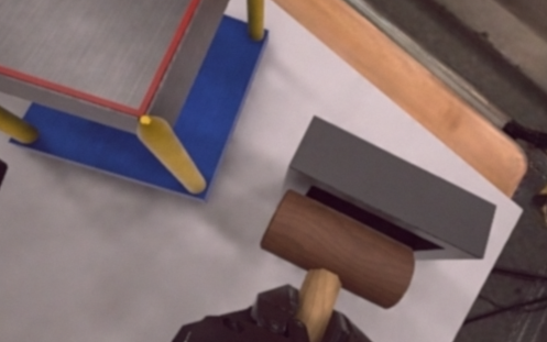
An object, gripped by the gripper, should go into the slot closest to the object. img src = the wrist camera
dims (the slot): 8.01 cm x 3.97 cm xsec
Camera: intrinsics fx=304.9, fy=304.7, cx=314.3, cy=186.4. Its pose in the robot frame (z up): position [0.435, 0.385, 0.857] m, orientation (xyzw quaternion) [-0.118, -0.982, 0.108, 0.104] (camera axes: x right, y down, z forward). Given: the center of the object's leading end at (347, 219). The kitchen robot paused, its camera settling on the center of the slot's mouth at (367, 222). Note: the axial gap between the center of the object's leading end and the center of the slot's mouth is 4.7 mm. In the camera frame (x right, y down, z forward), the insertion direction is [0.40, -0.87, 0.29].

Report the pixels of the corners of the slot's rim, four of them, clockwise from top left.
(312, 184), (447, 249), (411, 251), (301, 199)
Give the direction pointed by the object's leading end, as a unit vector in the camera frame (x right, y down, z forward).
[0.39, -0.81, 0.44]
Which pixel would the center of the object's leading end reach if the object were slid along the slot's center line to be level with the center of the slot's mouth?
(350, 212)
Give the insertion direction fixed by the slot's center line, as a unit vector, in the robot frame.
[-0.63, -0.78, 0.00]
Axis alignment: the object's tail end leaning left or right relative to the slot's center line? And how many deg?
right, 1 degree
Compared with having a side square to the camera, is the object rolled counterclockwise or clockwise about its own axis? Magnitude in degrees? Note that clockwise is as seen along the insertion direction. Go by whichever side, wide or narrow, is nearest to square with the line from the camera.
clockwise, 10 degrees
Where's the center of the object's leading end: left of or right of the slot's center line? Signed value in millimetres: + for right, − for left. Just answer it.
-11.2
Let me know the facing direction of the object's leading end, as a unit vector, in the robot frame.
[-0.64, -0.75, -0.16]
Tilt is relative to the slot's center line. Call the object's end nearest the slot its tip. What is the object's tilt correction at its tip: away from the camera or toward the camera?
The tip needs 10° toward the camera.
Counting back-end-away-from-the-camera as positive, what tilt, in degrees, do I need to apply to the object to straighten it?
10 degrees
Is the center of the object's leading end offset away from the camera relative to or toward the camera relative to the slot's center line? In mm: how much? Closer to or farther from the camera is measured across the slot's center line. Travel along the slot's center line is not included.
Can't tell exactly from this view: probably between 7.0 mm toward and 4.0 mm away. I'd look again from closer, or from another side.
